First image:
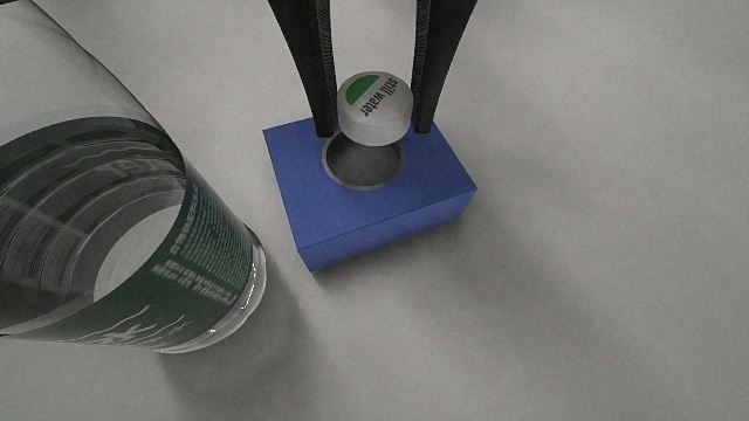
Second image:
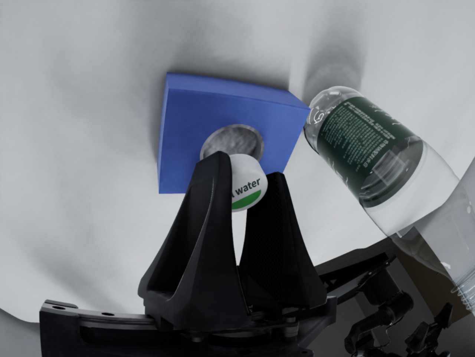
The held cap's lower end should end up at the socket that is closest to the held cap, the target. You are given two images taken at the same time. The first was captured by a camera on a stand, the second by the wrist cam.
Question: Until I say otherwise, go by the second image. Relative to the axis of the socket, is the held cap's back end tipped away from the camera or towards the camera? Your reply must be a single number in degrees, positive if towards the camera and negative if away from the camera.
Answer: 0
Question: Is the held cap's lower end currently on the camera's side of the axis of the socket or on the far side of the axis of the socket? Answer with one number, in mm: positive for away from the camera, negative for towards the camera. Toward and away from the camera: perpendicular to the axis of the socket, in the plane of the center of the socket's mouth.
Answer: -2
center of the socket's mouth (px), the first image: (363,154)
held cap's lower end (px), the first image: (374,118)
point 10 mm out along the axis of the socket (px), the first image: (363,140)
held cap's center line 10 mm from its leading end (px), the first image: (375,99)
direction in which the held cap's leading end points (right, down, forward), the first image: [-0.03, 0.47, 0.88]
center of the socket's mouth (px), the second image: (233,153)
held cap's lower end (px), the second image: (233,177)
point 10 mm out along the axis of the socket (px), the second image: (237,163)
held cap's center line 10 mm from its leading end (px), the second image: (239,190)
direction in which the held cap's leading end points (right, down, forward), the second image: [-0.29, -0.65, 0.70]
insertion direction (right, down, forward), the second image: [-0.29, -0.65, 0.70]
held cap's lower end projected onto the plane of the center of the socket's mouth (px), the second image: (223,155)
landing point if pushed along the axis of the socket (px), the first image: (373,149)
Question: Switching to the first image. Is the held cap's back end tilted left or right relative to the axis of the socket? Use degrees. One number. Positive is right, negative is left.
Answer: 0
